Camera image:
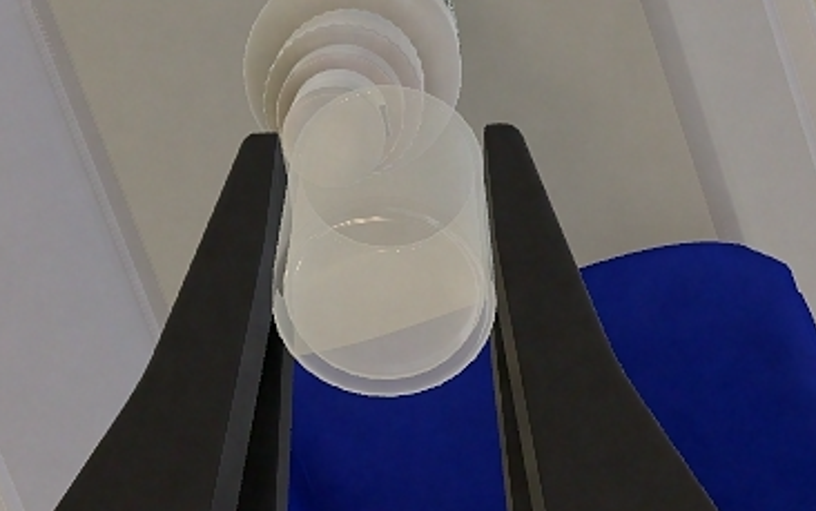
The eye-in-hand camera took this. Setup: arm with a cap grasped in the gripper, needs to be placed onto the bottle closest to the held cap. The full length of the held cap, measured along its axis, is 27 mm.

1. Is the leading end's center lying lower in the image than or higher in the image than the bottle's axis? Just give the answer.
Higher

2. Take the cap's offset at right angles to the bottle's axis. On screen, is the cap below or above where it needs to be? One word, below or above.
above

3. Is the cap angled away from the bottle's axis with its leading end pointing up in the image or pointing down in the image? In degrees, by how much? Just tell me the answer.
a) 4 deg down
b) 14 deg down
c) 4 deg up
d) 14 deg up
d

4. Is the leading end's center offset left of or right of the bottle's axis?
Right

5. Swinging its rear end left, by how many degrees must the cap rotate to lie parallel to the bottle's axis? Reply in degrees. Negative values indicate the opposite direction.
1

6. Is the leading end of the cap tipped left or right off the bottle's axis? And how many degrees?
1 deg left

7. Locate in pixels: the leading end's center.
(387, 170)

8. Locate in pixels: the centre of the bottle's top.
(333, 139)

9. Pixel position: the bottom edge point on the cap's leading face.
(387, 253)

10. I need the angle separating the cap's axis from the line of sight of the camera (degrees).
29

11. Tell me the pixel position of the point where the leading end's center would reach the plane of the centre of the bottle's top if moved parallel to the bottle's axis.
(392, 121)
